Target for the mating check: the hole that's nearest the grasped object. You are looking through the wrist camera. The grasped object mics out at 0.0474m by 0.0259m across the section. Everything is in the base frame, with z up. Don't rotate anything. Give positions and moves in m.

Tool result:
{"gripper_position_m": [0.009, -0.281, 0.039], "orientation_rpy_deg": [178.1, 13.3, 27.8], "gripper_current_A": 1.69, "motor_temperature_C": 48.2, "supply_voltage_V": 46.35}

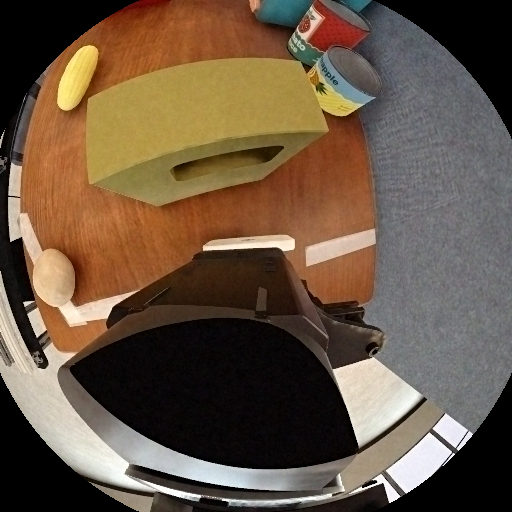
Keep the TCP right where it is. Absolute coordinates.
[0.009, -0.281, 0.039]
